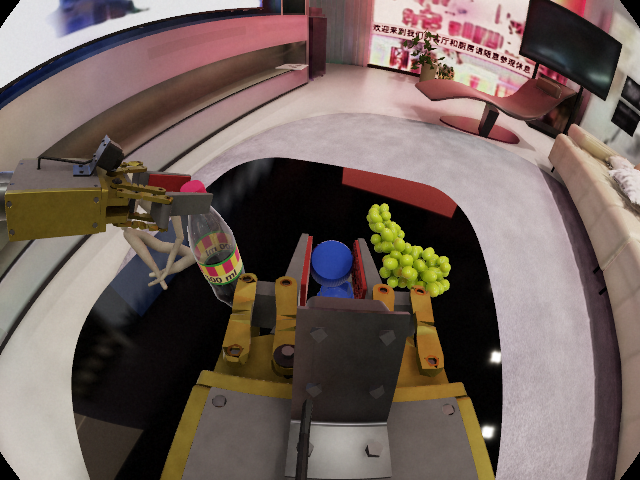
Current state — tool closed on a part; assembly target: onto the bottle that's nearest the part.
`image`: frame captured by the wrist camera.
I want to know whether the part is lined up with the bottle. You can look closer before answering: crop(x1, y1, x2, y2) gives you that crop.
crop(290, 240, 390, 340)
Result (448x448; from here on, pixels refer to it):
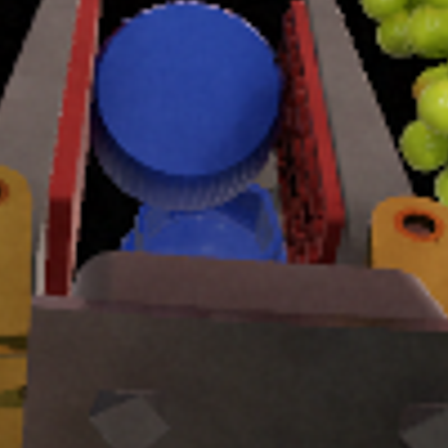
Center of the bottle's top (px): x=209, y=226
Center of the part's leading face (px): x=182, y=120
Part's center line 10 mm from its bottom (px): x=186, y=100
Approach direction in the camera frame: [-0.02, 0.67, 0.74]
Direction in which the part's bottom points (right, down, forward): [-0.02, 0.40, 0.92]
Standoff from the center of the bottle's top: 0.0178 m
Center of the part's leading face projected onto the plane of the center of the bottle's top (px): x=177, y=181
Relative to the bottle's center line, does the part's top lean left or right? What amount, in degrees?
2 deg right
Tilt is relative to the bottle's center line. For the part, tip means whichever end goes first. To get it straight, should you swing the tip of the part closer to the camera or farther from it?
closer
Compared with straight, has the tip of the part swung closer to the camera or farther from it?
farther
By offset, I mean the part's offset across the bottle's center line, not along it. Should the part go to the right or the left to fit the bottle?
It should go to the right.
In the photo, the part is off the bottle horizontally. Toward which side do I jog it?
The right side
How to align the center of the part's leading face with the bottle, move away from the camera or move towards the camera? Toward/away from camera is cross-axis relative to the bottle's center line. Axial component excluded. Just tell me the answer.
Towards
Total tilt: 19 deg
